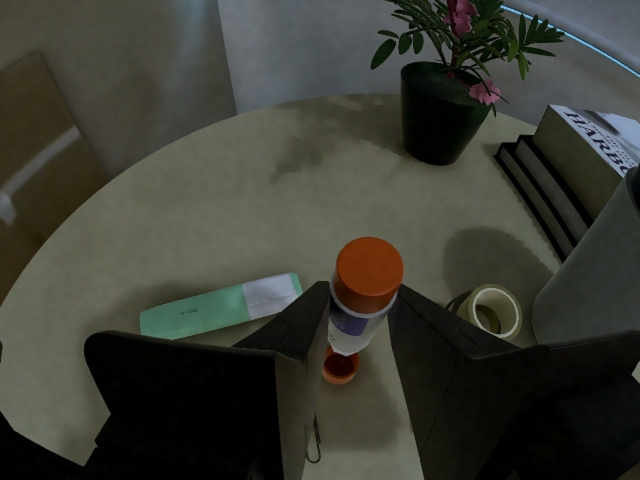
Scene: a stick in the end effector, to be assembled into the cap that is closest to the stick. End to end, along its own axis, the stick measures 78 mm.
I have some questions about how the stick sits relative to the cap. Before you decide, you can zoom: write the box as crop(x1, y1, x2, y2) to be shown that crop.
crop(270, 270, 410, 410)
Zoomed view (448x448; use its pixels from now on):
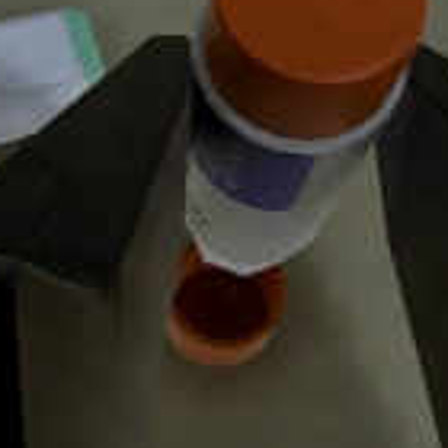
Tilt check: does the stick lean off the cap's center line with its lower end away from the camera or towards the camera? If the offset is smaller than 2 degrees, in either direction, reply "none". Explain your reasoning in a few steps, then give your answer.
Lower end at (243,221)
50 mm back along its center line: (283,105)
If it were straight, that would be at (283,76)
The difference has a component of 27.1 px towards the camera
At about 8.39 px/mm, that's 27.1 / 8.39 = 3.2 mm
Its upper end leans asin(3.2 / 50) = 4° that way, so its lower end points away from the camera
Answer: Away
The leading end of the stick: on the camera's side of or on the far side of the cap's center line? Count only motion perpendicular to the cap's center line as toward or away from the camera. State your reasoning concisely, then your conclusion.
Lower end at (243,221), cap at (226,289)
Gap along the axis ≈ 28.3 mm
Pushed straight in, it lands at (229,271)
Its miss has a component of 19.0 px away from the camera
Scale that way ≈ 5.43 px/mm
Offset = 19.0 / 5.43 = 3.5 mm
Answer: Far side
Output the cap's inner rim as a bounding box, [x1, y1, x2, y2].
[173, 240, 278, 340]
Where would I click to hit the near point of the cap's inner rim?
(211,338)
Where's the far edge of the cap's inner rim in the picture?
(239,242)
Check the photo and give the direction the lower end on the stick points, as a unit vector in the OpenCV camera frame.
[-0.01, 0.53, 0.85]
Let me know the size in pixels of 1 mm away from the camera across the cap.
5.5
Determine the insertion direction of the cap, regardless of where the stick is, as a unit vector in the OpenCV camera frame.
[-0.01, 0.58, 0.81]
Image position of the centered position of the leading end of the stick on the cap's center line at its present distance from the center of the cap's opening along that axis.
(239,243)
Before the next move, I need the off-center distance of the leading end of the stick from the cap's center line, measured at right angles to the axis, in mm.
3.5
